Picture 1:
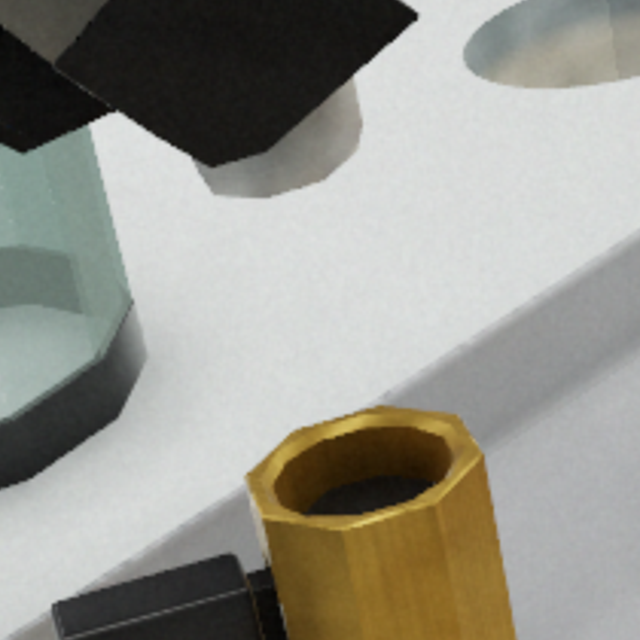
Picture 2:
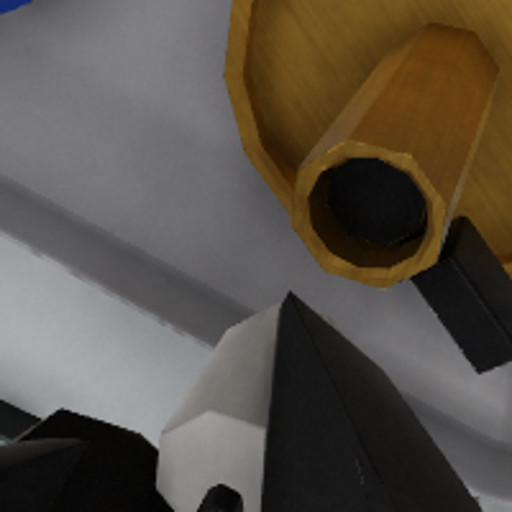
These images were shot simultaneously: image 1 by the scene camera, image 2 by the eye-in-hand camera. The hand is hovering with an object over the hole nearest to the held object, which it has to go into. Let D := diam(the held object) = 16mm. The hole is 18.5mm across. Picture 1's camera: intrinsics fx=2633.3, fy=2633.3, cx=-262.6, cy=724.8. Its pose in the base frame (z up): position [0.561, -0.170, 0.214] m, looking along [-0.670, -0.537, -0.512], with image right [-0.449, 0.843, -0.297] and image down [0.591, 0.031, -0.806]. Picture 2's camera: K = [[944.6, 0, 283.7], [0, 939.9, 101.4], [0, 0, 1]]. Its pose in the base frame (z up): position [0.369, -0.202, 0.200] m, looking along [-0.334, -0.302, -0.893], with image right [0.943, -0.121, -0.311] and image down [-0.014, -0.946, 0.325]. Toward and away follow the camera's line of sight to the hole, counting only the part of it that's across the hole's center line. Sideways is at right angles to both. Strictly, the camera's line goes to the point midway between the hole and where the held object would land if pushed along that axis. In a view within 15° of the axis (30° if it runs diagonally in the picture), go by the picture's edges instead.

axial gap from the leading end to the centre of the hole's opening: 33.8 mm
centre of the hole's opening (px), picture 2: [365, 216]
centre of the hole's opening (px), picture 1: [361, 463]
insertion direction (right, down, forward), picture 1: [0.30, 0.81, 0.51]
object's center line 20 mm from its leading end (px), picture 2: [239, 472]
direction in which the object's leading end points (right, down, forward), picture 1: [0.30, 0.80, 0.52]
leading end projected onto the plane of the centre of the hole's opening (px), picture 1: [342, 462]
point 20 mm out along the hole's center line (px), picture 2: [329, 283]
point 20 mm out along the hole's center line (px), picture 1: [325, 291]
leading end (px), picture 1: [279, 165]
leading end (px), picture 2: [296, 357]
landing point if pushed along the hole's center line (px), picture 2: [364, 230]
